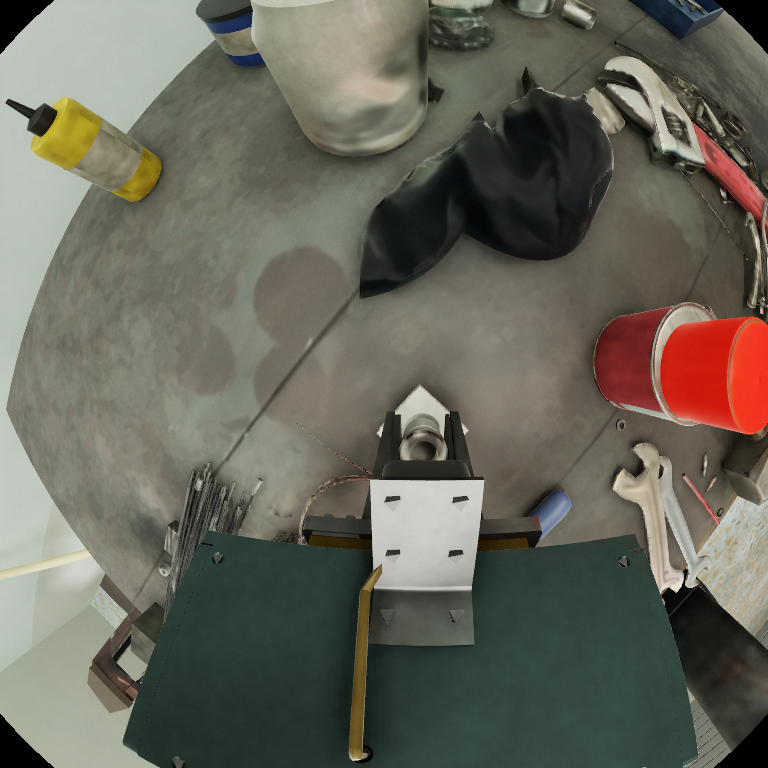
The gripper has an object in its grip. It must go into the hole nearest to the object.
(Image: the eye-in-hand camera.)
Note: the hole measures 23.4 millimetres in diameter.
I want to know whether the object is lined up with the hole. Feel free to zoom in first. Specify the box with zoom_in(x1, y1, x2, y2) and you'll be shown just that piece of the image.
zoom_in(360, 360, 470, 470)
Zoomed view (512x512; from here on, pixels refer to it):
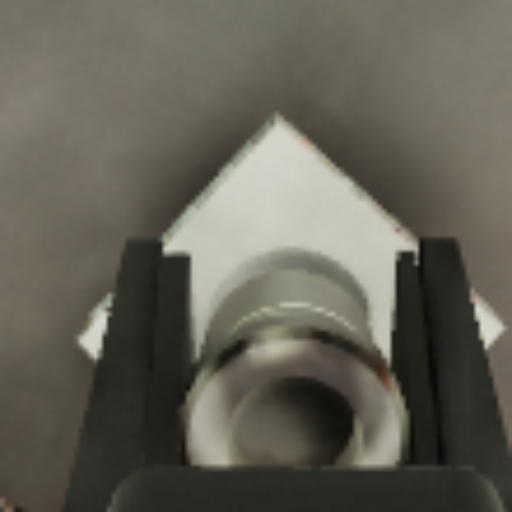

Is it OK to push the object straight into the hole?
Not yet. Shift the object 3.4 mm down in the image. Then push it straight in.

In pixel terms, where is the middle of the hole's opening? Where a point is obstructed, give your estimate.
[289, 331]

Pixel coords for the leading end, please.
[288, 354]

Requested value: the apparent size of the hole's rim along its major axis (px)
170 px

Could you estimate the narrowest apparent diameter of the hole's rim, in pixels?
164 px

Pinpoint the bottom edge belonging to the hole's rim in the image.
[287, 414]

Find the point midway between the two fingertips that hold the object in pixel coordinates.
[289, 328]

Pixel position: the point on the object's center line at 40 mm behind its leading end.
[296, 430]

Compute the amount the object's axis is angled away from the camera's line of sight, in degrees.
11°

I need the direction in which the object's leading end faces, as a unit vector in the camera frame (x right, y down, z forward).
[0.09, -0.03, 1.00]

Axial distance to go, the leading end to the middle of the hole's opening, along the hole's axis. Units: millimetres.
Can't tell exactly from nearly end-on: probably 12 to 35 mm. A look from the side would settle it.

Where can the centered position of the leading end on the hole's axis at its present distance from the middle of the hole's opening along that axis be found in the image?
[293, 382]

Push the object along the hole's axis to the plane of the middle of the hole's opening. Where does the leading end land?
[285, 307]
